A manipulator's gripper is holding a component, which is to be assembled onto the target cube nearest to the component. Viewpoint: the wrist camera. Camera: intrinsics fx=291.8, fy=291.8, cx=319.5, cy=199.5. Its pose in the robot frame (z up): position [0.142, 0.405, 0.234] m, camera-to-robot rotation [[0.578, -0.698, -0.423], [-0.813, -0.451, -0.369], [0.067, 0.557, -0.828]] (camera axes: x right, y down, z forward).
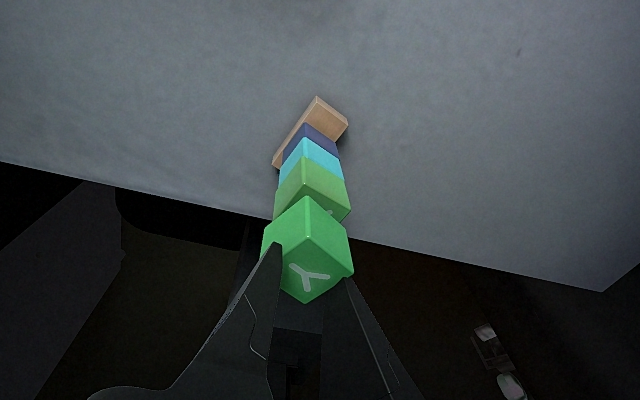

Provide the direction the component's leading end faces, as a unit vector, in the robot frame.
[0.00, -0.01, -1.00]
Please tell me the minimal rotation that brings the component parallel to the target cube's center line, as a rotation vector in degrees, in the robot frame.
[1, 0, 0]
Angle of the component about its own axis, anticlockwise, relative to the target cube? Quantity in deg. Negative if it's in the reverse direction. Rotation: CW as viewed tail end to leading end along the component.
-13
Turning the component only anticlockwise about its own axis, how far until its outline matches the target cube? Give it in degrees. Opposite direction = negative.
+13
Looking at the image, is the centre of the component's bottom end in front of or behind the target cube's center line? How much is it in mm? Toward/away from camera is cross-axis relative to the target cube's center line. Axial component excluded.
behind, 4 mm
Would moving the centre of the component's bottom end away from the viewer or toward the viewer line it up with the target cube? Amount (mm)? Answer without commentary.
toward, 4 mm
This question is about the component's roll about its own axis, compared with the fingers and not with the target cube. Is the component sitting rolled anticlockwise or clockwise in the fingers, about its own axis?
clockwise
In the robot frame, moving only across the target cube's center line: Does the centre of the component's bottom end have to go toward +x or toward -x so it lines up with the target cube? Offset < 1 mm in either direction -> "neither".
+x
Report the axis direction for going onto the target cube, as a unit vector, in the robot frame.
[0.00, 0.00, -1.00]
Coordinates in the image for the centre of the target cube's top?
(311,217)
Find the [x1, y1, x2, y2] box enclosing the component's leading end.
[262, 193, 347, 259]
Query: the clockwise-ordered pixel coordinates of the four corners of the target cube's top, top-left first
(303,181), (353,209), (318,247), (270,224)
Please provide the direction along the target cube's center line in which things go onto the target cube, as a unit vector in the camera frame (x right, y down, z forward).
[-0.07, -0.56, 0.83]
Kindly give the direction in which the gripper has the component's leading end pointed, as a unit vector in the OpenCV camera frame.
[-0.06, -0.55, 0.83]
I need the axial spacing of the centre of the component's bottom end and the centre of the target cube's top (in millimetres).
3 mm
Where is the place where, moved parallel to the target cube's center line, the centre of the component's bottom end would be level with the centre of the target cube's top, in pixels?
(305,224)
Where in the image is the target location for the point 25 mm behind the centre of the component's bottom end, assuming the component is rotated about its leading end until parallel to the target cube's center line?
(306,266)
